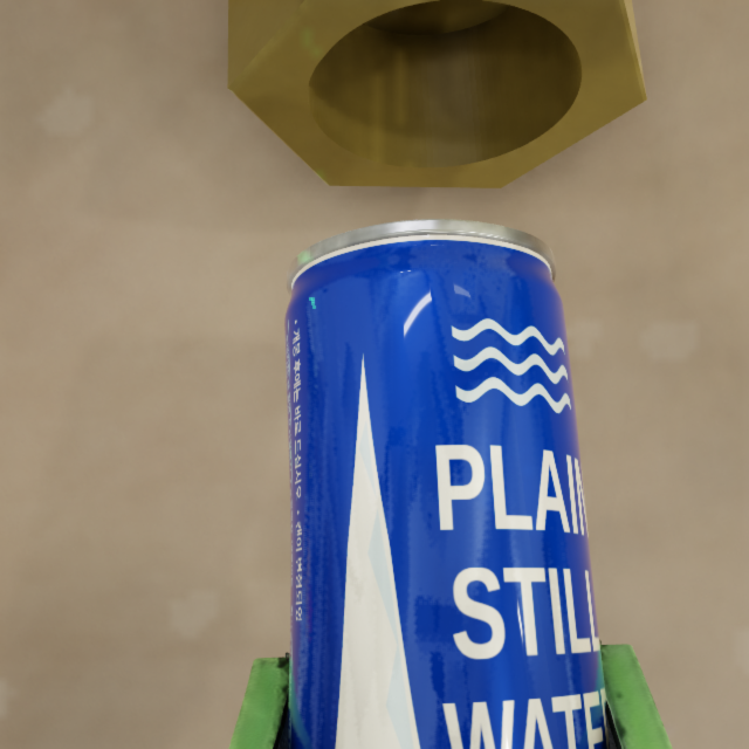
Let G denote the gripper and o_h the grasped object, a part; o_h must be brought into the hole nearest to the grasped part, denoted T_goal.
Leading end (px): [419, 276]
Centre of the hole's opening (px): [443, 96]
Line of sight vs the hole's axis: 56°
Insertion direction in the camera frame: [-0.04, -0.96, 0.29]
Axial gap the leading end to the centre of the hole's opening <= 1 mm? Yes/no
No
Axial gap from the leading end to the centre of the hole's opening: 37 mm
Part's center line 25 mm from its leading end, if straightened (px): [427, 400]
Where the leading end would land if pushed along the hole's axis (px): [409, 110]
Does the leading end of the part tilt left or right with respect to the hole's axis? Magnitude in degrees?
0°
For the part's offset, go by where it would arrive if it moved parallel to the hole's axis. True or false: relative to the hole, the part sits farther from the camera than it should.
True
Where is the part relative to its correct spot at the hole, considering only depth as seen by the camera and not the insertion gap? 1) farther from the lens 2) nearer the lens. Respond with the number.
1
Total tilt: 1°
